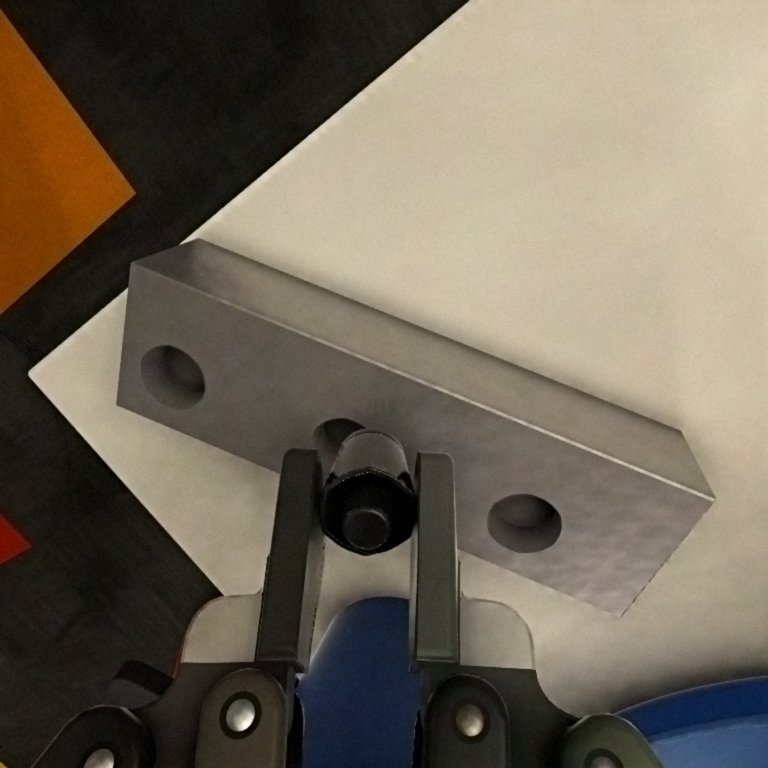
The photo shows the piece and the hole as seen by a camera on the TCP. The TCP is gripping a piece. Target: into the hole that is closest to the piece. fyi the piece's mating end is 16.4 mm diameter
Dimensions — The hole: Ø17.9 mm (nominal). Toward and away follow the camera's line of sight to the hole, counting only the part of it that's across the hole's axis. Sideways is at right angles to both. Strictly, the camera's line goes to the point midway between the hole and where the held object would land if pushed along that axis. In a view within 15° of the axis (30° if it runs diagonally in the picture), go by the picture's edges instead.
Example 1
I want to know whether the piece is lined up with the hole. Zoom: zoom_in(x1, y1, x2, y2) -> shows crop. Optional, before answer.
zoom_in(180, 230, 480, 530)
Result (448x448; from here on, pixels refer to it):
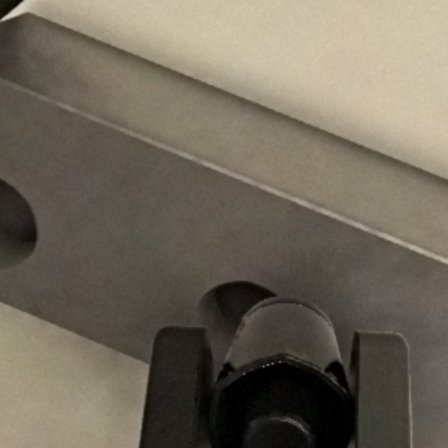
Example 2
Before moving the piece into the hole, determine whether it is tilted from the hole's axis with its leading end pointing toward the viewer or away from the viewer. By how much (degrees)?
Away, 10.4 degrees
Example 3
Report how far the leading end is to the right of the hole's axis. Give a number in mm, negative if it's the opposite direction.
6.4
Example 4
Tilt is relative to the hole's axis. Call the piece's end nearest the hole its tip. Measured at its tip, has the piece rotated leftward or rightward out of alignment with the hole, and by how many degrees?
Leftward, 8.7°
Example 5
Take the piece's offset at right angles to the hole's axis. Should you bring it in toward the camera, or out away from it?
Out away from it
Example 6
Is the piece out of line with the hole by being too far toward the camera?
Yes
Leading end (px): [285, 340]
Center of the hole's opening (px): [246, 328]
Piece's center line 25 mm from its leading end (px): [279, 434]
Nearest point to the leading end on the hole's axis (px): [226, 365]
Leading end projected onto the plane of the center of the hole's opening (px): [302, 303]
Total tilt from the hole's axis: 13.5 degrees
